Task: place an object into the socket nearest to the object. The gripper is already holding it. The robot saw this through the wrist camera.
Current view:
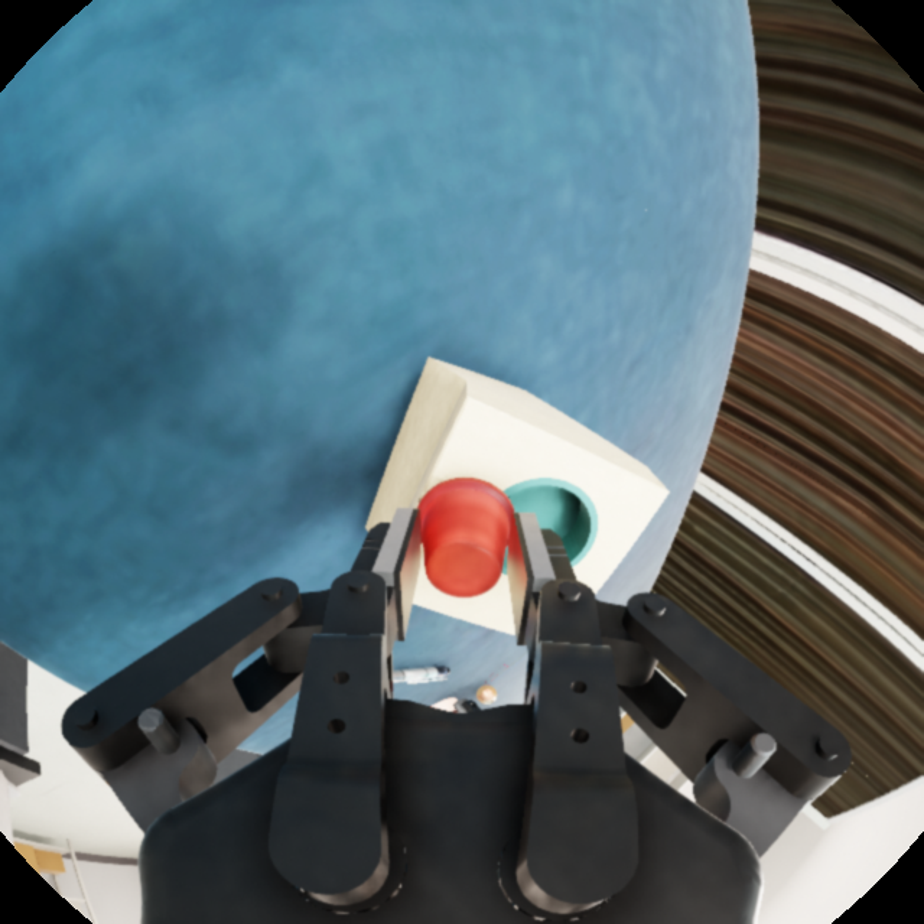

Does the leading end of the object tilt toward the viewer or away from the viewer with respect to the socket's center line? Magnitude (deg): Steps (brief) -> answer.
Leading end at (465, 521)
20 mm back along its center line: (463, 558)
If it were straight, that would be at (465, 557)
The difference has a component of 1.0 px away from the viewer
At about 2.72 px/mm, that's 1.0 / 2.72 = 0.4 mm
Its back end leans asin(0.4 / 20) = 1° that way, so its leading end points toward the viewer
=> 1° toward

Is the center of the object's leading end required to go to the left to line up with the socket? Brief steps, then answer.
Leading end at (465, 521), socket at (539, 533)
Gap along the axis ≈ 1.8 mm
Pushed straight in, it lands at (465, 518)
Its miss has a component of 71.0 px to the left
Scale that way ≈ 2.91 px/mm
Offset = 71.0 / 2.91 = 24.4 mm
=> no

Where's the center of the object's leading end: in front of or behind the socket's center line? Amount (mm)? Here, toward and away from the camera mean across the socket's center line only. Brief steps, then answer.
Leading end at (465, 521), socket at (539, 533)
Gap along the axis ≈ 1.8 mm
Pushed straight in, it lands at (465, 518)
Its miss has a component of 25.3 px toward the viewer
Scale that way ≈ 2.43 px/mm
Offset = 25.3 / 2.43 = 10.4 mm
=> 10.4 mm in front
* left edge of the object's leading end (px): (416, 527)
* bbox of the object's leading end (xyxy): [415, 477, 515, 560]
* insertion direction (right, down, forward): [0.01, -0.40, 0.92]
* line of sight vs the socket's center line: 35°
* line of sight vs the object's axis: 33°
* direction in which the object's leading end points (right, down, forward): [0.03, -0.42, 0.91]
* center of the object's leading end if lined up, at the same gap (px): (540, 536)
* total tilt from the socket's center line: 2°
